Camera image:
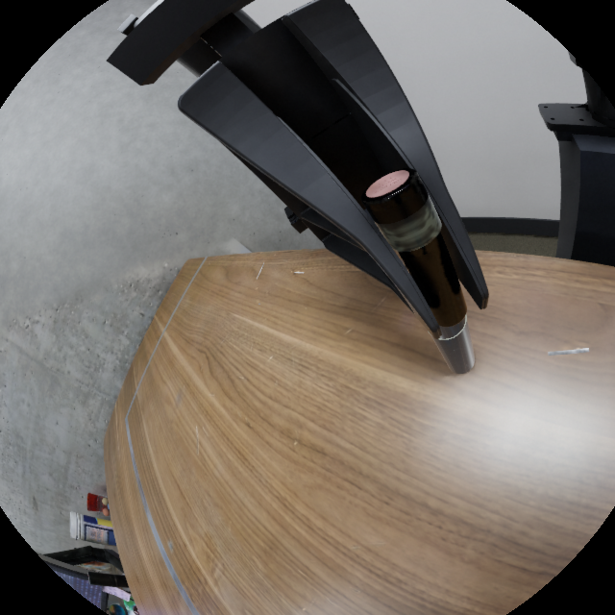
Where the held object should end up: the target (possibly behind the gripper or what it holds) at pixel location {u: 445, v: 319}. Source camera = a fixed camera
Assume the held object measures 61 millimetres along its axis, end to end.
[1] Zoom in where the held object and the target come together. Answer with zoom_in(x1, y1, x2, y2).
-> zoom_in(380, 180, 550, 350)
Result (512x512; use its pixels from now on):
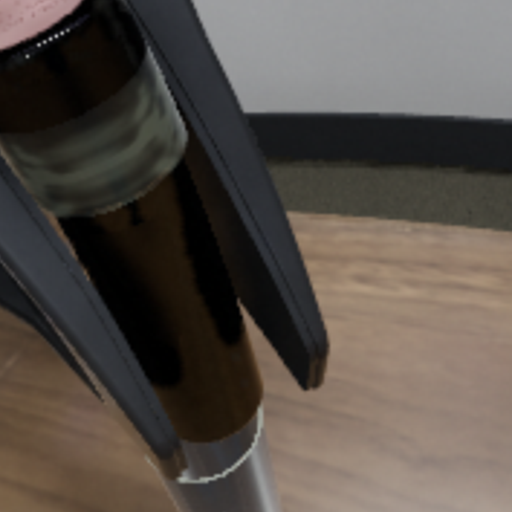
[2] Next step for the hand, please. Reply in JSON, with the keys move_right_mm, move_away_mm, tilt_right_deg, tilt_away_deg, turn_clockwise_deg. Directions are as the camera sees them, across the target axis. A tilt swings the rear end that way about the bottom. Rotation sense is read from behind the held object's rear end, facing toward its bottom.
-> {"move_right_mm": -2.8, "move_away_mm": -0.6, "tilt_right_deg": 0, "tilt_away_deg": -10, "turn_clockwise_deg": 0}
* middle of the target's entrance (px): [199, 420]
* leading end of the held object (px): [210, 397]
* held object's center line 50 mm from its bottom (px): [72, 97]
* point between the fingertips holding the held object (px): [255, 413]
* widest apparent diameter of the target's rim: 120 px
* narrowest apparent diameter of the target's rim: 107 px
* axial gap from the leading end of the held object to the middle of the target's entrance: 3.8 mm
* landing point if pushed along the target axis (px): [215, 409]
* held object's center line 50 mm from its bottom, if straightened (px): [96, 139]
